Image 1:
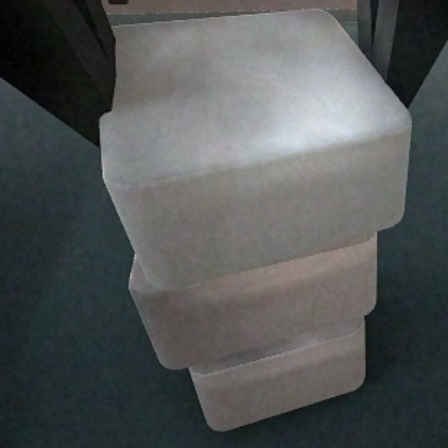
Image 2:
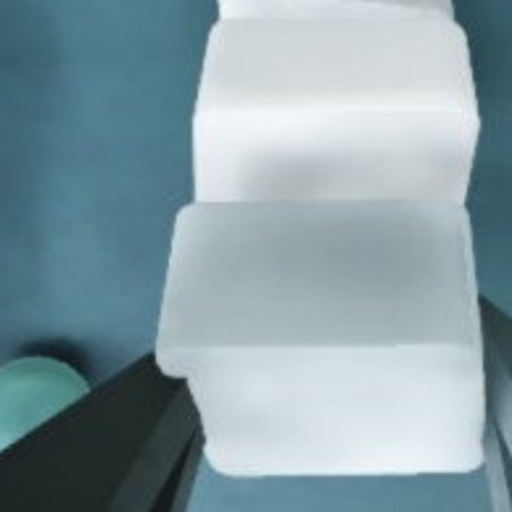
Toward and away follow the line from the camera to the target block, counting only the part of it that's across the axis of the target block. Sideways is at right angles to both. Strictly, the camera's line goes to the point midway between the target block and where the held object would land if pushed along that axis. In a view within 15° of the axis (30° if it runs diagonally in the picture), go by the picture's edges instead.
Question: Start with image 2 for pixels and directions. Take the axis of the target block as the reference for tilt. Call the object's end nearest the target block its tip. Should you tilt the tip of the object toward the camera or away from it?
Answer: away
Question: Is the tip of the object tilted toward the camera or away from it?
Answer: toward
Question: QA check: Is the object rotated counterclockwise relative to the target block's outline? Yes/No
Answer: Yes
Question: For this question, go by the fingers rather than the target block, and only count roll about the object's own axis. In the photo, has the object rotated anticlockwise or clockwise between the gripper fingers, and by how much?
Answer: It has rotated 6° anticlockwise between the fingers.
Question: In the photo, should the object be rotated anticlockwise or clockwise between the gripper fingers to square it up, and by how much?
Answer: It should be rotated 6° clockwise between the fingers.
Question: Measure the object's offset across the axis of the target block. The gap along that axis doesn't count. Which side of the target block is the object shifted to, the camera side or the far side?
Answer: The far side, 5.4 mm.
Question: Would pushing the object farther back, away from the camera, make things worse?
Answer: Yes
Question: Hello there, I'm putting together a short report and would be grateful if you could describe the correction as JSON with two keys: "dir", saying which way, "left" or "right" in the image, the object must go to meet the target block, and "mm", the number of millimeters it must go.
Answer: {"dir": "left", "mm": 1.7}
